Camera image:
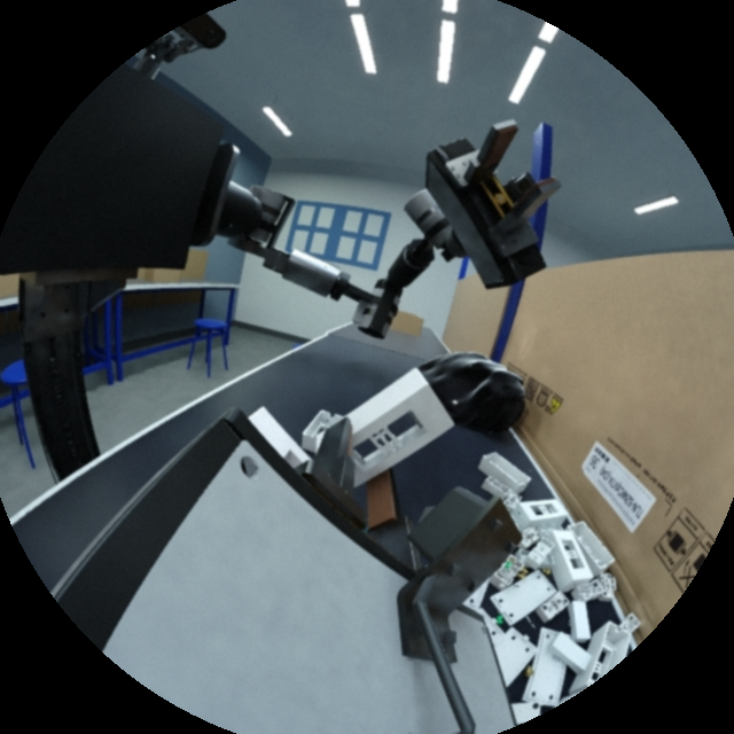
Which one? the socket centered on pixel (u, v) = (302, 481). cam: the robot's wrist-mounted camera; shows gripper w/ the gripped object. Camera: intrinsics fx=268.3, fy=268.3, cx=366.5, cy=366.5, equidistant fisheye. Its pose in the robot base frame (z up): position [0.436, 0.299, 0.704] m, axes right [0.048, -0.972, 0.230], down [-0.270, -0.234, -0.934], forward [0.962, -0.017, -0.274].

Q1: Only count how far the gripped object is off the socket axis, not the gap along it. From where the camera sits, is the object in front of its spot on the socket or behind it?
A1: behind
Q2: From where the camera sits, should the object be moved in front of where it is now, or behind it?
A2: in front
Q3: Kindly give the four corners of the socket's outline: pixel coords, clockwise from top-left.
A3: [290, 449], [329, 489], [316, 515], [271, 471]
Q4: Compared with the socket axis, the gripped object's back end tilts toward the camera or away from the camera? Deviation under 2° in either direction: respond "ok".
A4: away
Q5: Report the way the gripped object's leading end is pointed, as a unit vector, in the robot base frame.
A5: [-0.08, 0.65, -0.76]
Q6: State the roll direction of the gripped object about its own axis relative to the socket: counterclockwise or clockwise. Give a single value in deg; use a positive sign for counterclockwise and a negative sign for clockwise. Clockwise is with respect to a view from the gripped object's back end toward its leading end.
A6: +13.1
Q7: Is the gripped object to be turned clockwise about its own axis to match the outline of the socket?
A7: yes
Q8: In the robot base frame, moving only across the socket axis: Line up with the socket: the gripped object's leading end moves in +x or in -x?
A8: -x
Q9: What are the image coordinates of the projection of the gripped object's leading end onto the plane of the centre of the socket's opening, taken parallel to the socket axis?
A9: [315, 474]
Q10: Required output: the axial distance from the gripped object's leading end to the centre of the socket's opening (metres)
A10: 0.0178
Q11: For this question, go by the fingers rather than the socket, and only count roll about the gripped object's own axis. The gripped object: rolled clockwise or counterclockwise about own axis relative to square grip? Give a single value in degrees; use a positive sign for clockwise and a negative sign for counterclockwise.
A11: -6.4
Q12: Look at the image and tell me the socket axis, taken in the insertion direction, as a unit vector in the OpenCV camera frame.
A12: [-0.73, 0.59, 0.36]
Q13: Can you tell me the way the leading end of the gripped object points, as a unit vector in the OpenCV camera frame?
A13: [-0.81, 0.58, 0.12]
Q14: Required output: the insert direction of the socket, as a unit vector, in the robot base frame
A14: [0.15, 0.56, -0.81]
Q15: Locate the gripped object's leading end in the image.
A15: [332, 464]
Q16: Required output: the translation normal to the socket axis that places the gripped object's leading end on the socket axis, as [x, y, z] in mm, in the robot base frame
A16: [-13.1, 6.3, 1.9]
